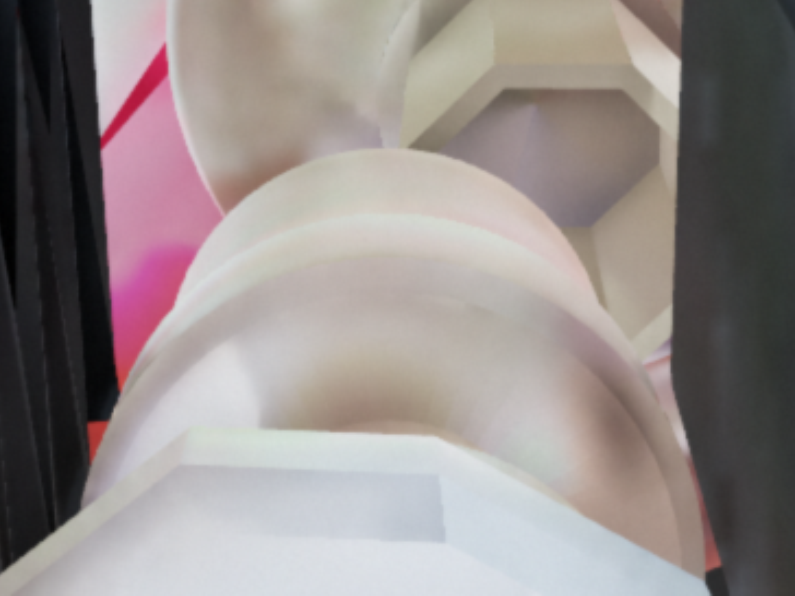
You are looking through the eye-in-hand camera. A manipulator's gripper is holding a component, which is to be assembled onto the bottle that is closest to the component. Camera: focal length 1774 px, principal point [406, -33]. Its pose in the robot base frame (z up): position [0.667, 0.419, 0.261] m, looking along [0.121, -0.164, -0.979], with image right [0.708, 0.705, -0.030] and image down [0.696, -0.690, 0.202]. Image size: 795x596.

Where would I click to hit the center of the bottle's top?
[561, 225]

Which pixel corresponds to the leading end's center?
[387, 367]

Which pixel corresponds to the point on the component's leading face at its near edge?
[380, 148]

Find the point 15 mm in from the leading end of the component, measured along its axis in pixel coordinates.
[379, 465]

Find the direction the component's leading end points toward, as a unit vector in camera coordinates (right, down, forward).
[0.01, -0.07, 1.00]

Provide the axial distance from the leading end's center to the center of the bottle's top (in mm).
7.7

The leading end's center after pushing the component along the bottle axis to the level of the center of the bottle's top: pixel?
[392, 310]

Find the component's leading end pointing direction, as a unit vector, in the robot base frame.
[0.08, -0.11, -0.99]

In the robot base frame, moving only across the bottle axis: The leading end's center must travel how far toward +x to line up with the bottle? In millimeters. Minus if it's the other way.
3.1

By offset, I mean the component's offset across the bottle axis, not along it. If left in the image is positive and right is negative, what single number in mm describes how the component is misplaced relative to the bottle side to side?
+9.8 mm

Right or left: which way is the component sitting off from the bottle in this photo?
left

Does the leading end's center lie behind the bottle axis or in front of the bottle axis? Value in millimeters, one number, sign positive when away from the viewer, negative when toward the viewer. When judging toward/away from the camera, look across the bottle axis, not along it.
5.0

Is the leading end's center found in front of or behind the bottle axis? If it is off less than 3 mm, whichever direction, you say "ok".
Behind

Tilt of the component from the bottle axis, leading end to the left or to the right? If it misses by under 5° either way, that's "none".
none

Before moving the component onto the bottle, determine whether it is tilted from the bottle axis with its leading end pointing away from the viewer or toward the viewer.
Away

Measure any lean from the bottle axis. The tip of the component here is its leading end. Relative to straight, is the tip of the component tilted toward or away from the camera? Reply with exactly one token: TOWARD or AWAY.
AWAY

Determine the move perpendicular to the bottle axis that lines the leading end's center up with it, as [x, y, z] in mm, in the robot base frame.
[3.1, 10.5, 0.0]

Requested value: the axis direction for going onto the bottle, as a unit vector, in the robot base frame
[0.00, 0.00, -1.00]
